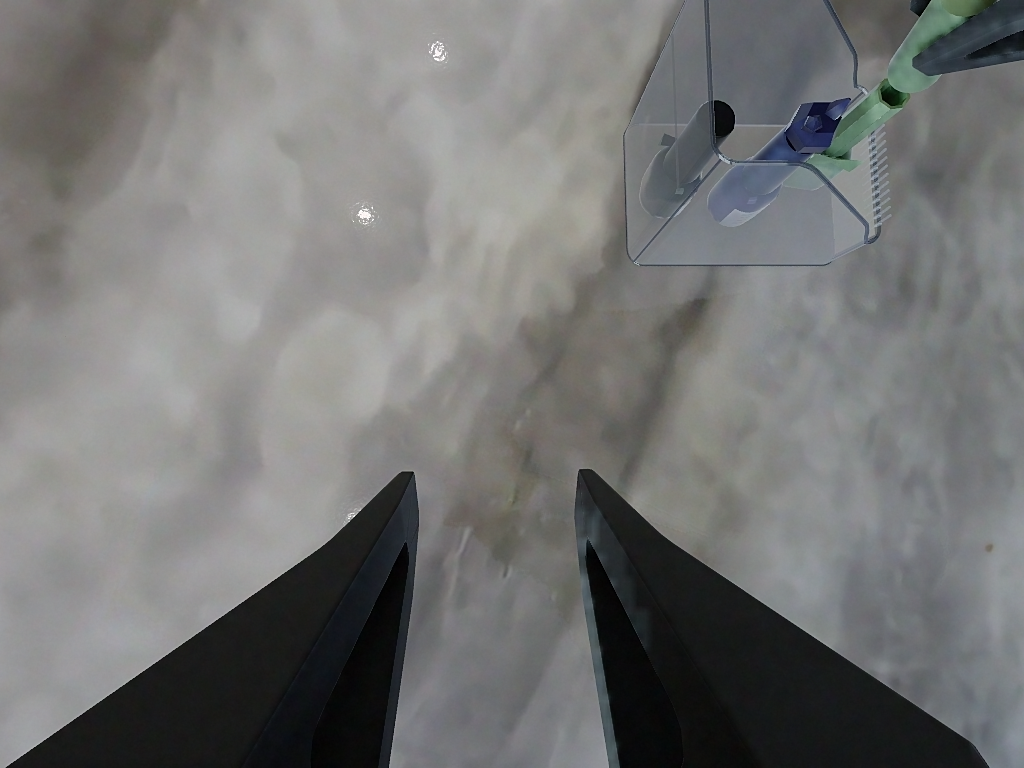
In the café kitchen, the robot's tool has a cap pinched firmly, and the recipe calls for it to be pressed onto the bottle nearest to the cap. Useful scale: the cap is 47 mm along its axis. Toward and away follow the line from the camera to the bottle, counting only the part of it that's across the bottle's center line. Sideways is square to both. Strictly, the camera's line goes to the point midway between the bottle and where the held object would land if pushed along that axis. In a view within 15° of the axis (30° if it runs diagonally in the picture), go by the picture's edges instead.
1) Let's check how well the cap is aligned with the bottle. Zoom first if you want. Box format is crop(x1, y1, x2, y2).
crop(764, 0, 1024, 260)
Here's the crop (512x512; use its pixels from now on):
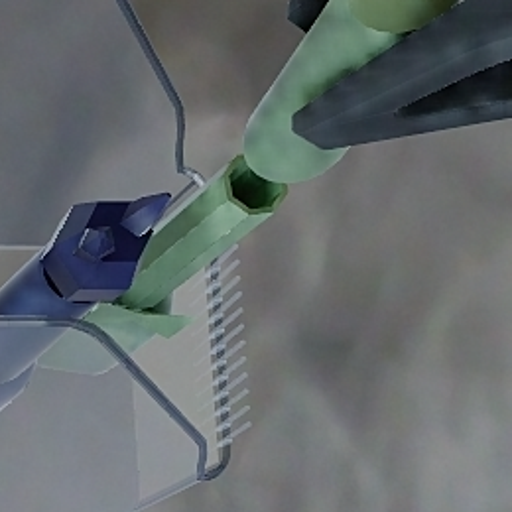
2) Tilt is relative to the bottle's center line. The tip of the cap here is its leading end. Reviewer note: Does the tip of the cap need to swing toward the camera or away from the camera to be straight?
The tip needs to swing 18° toward the camera.
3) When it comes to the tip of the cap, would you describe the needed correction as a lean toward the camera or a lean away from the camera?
Toward
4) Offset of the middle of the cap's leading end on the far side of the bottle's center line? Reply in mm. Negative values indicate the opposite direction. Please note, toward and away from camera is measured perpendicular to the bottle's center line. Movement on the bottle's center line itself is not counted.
-1.1
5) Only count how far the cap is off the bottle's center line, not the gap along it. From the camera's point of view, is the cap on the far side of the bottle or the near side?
The near side
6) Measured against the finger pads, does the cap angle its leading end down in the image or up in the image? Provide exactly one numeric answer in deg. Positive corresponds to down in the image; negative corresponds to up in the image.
0
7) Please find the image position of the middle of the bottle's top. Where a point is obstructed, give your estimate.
(255, 183)
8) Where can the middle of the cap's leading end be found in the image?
(295, 136)
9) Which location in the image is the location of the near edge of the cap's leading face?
(255, 174)
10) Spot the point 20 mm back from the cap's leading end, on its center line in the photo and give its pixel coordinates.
(336, 79)
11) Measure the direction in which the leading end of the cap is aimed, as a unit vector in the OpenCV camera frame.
[0.31, 0.01, 0.95]
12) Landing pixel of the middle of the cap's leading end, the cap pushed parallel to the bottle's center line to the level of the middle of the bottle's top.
(245, 179)
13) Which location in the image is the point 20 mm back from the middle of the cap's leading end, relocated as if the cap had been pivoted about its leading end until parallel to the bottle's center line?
(374, 70)
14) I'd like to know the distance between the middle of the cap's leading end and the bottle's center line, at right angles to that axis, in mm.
2.4
